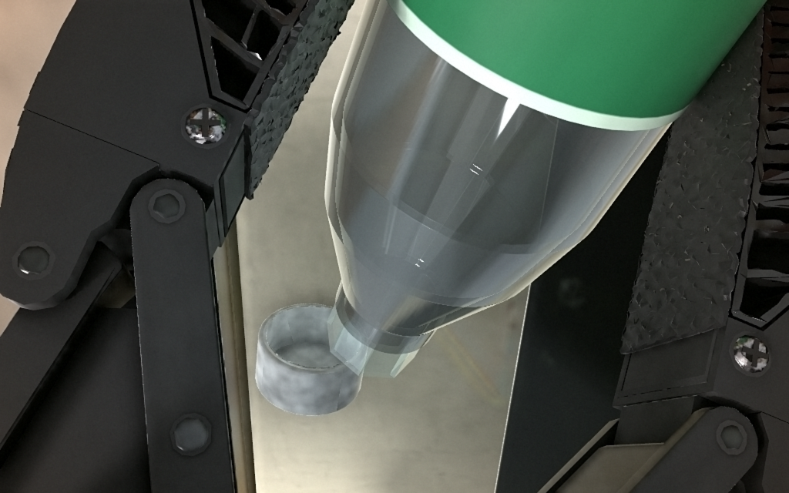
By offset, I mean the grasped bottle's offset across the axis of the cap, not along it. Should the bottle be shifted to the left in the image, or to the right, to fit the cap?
It should be shifted to the left.

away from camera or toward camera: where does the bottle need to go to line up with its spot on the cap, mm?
away from camera, 6.4 mm

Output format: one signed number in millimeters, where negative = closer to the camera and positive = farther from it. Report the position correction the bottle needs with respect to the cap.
6.4

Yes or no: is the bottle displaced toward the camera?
Yes

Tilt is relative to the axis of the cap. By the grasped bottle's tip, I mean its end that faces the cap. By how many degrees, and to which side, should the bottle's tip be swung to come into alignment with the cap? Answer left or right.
11 degrees, right

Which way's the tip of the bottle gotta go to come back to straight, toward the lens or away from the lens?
Toward
